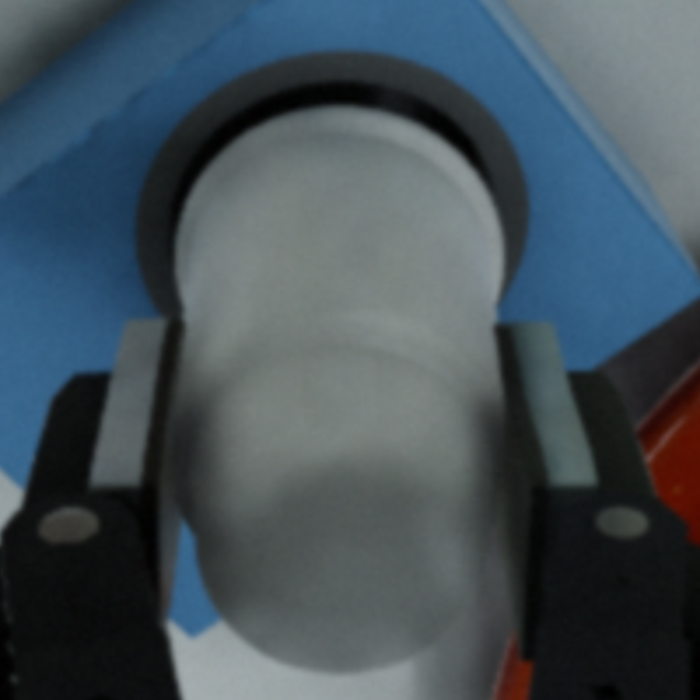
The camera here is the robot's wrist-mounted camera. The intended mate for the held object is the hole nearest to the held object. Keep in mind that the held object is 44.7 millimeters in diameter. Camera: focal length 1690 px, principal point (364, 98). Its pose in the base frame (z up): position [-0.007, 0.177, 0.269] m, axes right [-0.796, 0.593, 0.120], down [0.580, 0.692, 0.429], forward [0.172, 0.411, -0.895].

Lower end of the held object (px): (339, 254)
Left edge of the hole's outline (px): (172, 265)
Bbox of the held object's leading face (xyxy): [176, 102, 502, 397]
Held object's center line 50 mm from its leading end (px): (341, 454)
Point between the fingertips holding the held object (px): (341, 380)
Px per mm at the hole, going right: 7.2
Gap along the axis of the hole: 5 mm
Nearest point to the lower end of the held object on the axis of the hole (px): (338, 250)
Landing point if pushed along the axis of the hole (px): (335, 235)
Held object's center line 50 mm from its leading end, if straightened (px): (387, 486)

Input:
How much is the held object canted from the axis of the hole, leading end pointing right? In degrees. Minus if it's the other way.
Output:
5

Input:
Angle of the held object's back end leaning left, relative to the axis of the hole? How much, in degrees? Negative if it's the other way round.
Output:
5

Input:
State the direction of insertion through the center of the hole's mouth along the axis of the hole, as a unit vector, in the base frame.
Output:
[0.00, 0.00, -1.00]

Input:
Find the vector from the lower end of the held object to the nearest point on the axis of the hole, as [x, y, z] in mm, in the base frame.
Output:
[-0.3, -0.6, 0.0]

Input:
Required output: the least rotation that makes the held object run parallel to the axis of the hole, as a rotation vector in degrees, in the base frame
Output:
[-8, -2, 0]

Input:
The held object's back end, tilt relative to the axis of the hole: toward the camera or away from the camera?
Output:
Toward
